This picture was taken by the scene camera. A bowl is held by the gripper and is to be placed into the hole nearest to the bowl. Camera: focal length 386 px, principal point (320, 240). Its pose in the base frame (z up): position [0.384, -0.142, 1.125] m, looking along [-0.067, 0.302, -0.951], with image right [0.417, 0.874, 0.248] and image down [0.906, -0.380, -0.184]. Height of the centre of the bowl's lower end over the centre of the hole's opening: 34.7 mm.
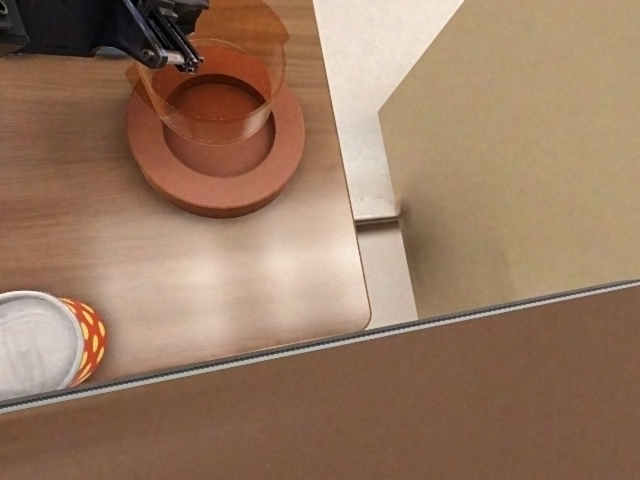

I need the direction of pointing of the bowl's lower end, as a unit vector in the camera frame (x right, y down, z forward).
[-0.25, 0.16, 0.96]
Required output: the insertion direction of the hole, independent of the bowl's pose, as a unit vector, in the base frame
[0.00, 0.00, -1.00]
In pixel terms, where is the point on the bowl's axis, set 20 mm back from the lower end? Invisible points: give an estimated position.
(213, 73)
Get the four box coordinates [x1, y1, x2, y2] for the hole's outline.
[160, 73, 275, 177]
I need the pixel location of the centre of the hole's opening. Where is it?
(220, 124)
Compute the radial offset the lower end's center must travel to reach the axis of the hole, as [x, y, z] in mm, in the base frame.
[7.5, 1.5, 0.0]
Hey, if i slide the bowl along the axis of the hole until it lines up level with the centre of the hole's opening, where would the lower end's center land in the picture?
(214, 116)
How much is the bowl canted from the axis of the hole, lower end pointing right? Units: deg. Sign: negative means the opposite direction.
0
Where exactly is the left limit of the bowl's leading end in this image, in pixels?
(150, 85)
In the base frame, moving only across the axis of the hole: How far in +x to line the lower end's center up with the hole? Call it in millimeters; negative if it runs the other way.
+7.5
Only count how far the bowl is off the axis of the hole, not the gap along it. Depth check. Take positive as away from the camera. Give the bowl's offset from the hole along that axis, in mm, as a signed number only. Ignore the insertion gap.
+6.4
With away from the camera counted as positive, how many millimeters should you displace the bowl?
-6.4 mm
